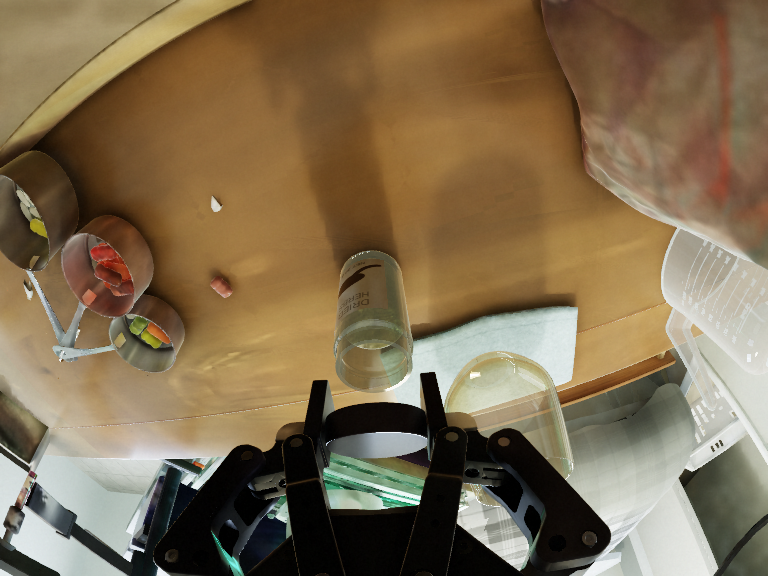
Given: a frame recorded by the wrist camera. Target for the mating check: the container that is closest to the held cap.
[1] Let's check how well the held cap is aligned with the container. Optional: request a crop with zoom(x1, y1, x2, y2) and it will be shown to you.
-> zoom(270, 300, 480, 510)
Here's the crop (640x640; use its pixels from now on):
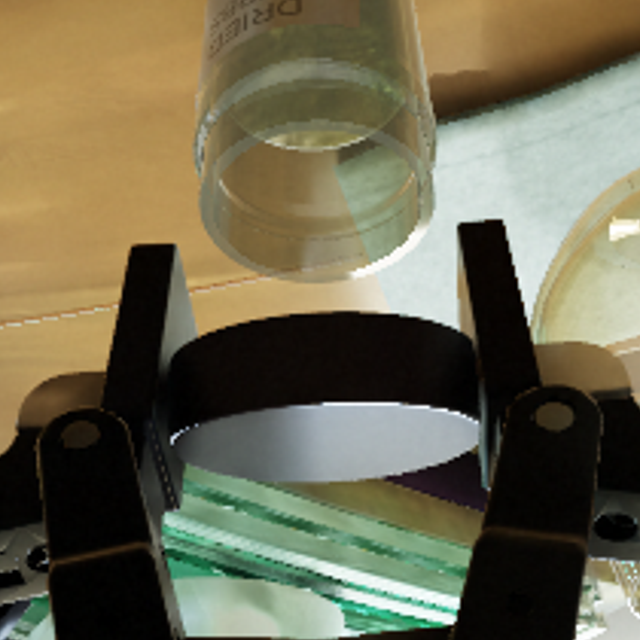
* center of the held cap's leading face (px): (323, 367)
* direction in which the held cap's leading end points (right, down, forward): [-0.06, -0.77, 0.64]
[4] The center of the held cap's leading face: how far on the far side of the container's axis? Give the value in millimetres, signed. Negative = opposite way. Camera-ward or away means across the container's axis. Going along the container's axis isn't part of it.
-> -0.1
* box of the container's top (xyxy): [201, 121, 434, 282]
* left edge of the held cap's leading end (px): (169, 372)
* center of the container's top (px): (317, 207)
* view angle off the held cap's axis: 71°
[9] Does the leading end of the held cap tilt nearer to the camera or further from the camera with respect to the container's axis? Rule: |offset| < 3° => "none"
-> nearer
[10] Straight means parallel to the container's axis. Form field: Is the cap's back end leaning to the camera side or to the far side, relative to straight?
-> The back end leans 16° to the far side.
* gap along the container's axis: 32.1 mm
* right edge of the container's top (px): (436, 202)
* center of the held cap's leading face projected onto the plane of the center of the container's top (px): (317, 207)
